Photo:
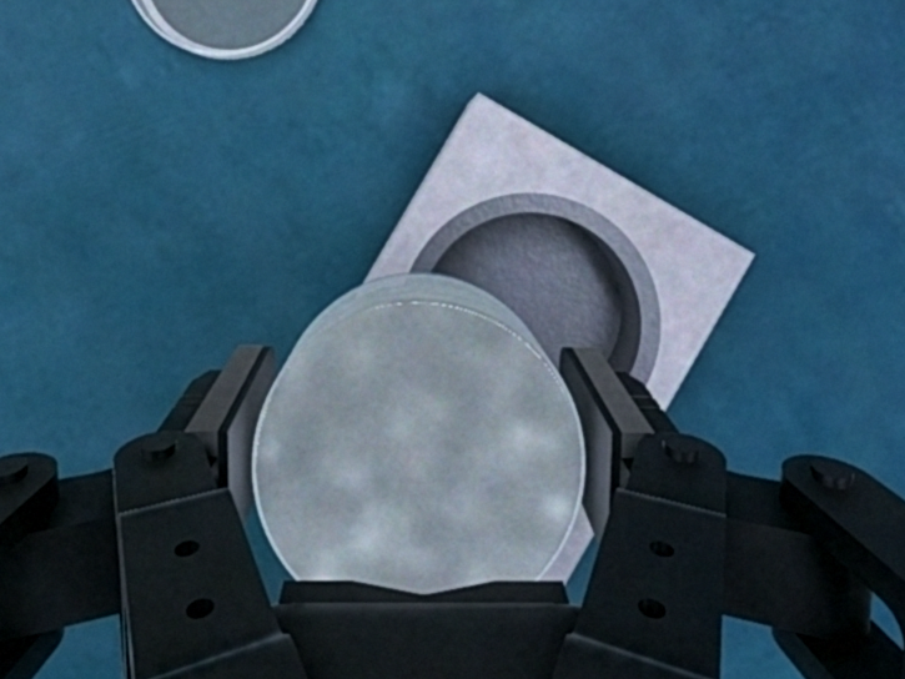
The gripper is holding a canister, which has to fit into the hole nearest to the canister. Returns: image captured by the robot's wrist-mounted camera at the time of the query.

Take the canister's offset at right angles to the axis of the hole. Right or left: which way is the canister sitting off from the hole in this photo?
left
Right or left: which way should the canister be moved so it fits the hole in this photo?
right
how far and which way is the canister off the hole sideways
30.4 mm left
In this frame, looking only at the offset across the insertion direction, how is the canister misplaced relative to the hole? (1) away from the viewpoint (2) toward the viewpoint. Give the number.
1
